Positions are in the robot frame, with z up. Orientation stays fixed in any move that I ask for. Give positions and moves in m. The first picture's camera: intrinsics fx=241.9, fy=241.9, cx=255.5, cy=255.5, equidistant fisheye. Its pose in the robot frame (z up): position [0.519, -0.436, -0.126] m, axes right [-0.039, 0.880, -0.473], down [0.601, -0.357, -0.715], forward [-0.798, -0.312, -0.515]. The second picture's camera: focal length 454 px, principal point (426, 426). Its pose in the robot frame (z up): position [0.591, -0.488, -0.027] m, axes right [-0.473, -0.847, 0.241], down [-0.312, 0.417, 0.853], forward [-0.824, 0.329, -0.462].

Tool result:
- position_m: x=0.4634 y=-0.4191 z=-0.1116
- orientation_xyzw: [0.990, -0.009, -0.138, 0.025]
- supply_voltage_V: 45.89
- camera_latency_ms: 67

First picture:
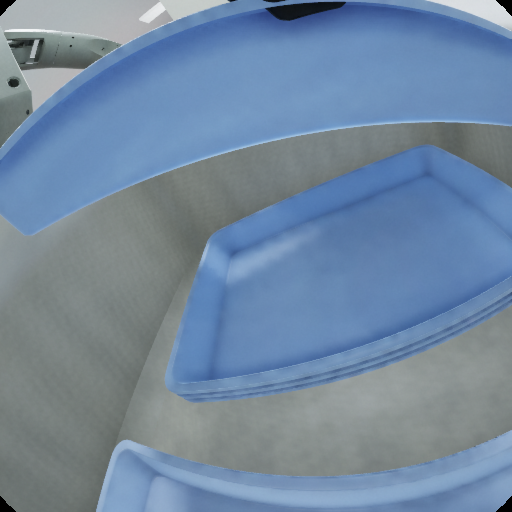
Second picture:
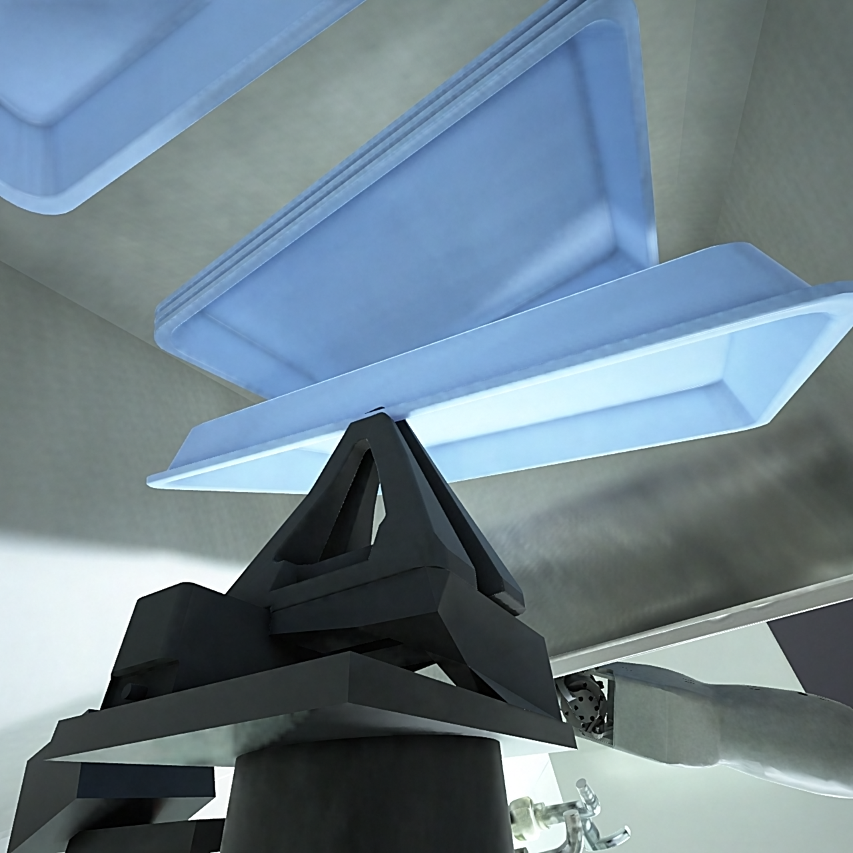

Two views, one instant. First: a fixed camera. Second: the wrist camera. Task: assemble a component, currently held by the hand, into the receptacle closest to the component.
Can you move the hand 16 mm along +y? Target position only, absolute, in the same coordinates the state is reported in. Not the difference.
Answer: x=0.4634 y=-0.4031 z=-0.1116

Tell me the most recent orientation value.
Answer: [0.990, -0.009, -0.138, 0.025]
